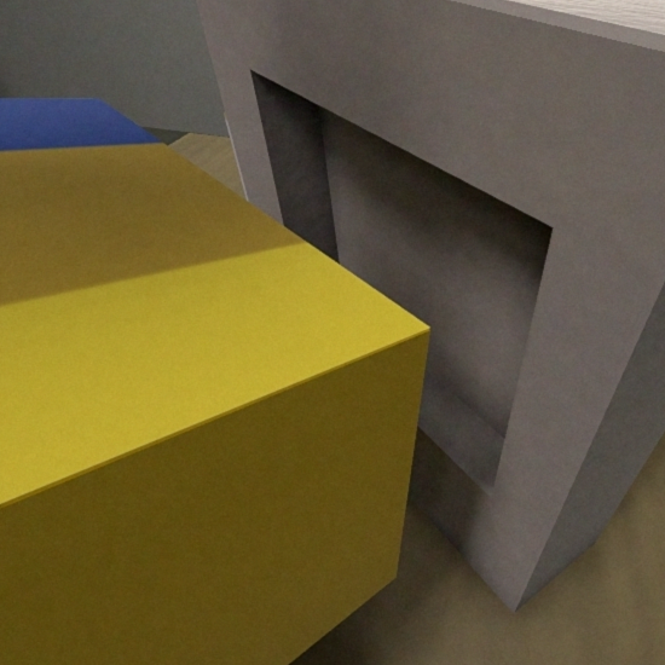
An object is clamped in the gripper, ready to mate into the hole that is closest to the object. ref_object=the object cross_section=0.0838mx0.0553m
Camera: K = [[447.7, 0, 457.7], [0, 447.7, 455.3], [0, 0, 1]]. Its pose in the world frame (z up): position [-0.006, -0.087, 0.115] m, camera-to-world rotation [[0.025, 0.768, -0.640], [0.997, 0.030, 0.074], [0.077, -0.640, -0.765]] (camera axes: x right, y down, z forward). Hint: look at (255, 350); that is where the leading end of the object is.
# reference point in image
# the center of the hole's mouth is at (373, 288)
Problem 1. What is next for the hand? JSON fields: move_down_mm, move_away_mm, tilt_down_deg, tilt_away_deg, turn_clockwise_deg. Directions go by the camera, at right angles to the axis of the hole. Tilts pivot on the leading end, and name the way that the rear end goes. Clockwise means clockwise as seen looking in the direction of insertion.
{"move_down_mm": -3.7, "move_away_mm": 0.6, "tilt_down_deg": 1, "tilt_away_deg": 9, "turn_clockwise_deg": -2}
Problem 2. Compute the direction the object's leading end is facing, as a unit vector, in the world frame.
[-0.70, 0.70, -0.10]
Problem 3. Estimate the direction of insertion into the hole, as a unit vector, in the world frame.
[-0.62, 0.78, 0.00]
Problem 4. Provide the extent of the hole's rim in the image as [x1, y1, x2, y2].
[249, 68, 553, 498]
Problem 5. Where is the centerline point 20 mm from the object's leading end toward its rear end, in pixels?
(137, 390)
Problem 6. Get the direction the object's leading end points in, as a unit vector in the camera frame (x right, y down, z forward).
[0.68, -0.46, 0.58]
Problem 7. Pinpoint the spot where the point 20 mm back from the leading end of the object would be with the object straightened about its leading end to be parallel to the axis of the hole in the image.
(136, 392)
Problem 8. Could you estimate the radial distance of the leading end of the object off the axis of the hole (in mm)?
4
